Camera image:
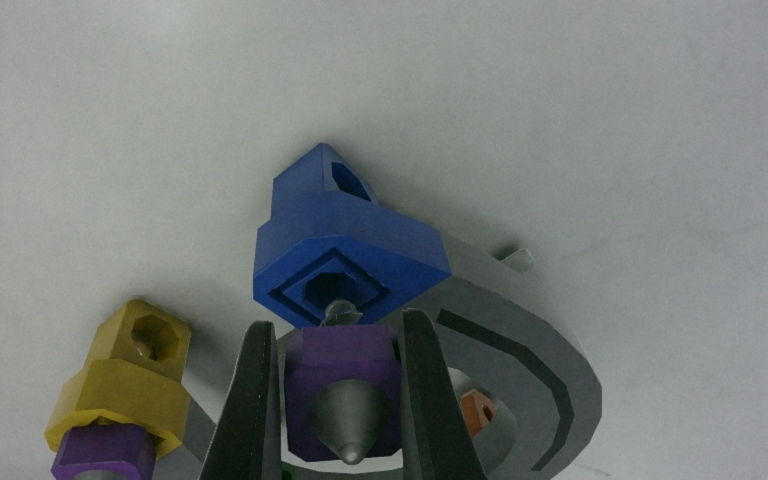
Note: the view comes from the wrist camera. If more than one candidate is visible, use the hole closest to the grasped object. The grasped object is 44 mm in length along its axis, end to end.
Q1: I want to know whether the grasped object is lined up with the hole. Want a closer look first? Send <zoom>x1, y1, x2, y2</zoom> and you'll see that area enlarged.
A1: <zoom>220, 230, 450, 460</zoom>
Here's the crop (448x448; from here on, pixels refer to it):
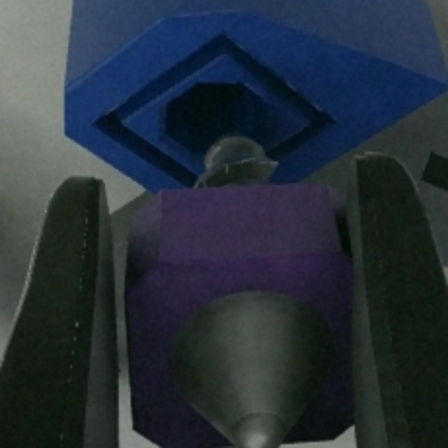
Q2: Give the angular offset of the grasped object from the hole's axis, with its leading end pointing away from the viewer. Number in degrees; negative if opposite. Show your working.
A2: If it were straight, the grasped object would be seen about 48° from end-on
It's seen about 31° from end-on
Its rear end leans 48 - 31 = 17° toward the viewer, so its leading end points away from the viewer
Final answer: +17
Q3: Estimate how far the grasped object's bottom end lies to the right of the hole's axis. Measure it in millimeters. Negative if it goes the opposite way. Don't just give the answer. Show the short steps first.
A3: Leading end at (234, 150), hole at (217, 124)
Gap along the axis ≈ 1.9 mm
Pushed straight in, it lands at (233, 138)
Its miss has a component of 14.9 px to the right
Scale that way ≈ 8.62 px/mm
Offset = 14.9 / 8.62 = 1.7 mm
Final answer: +1.7
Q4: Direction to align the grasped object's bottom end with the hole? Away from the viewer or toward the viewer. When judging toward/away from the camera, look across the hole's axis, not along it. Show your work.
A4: Leading end at (234, 150), hole at (217, 124)
Gap along the axis ≈ 1.9 mm
Pushed straight in, it lands at (233, 138)
Its miss has a component of 15.1 px away from the viewer
Scale that way ≈ 5.84 px/mm
Offset = 15.1 / 5.84 = 2.6 mm
Final answer: Toward
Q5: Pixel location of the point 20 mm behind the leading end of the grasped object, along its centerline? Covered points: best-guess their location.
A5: (243, 256)
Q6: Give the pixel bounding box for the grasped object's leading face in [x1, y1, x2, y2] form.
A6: [207, 127, 261, 173]
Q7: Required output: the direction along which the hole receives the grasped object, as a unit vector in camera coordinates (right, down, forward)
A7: [-0.11, -0.66, 0.75]
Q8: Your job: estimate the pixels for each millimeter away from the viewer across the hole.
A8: 5.9
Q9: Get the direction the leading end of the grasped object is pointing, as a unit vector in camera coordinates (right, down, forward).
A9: [-0.12, -0.41, 0.91]
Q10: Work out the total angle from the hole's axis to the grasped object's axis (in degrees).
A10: 17°
